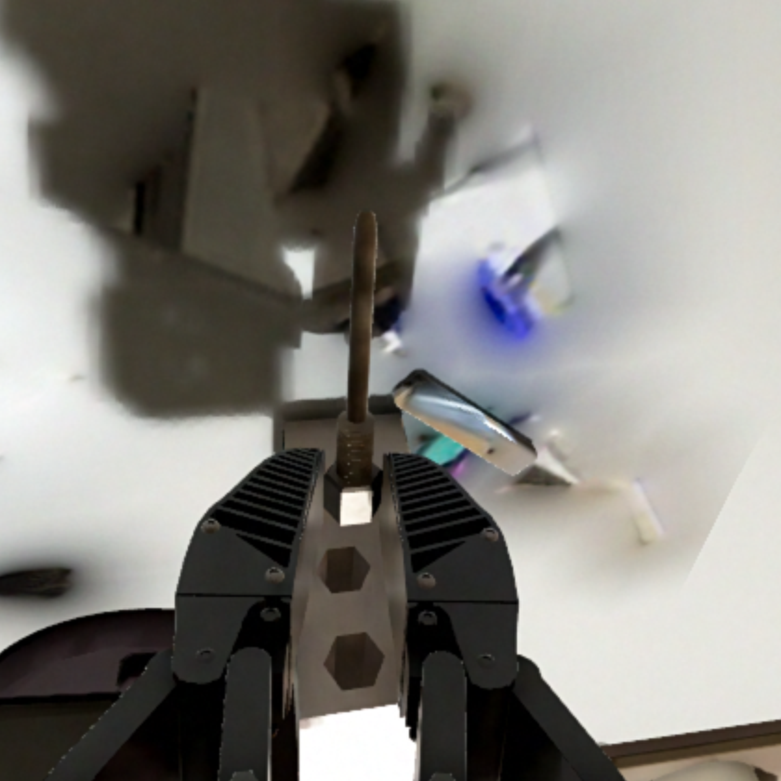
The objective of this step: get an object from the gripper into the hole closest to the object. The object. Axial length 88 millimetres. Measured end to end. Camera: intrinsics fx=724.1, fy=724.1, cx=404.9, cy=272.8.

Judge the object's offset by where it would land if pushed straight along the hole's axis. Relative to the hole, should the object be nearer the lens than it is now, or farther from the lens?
Farther

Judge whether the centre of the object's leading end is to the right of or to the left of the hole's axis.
right

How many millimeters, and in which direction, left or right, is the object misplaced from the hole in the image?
1.6 mm, right

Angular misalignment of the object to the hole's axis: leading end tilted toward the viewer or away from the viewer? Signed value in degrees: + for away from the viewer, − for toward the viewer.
-9

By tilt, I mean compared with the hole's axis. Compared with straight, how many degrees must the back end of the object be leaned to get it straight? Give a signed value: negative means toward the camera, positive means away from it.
-9°
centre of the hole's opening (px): (343, 569)
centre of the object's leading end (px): (352, 507)
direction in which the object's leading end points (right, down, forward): [-0.07, 0.90, 0.44]
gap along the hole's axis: 3.46 cm
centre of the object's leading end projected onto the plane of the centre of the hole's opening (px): (347, 579)
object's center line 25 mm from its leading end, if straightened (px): (355, 446)
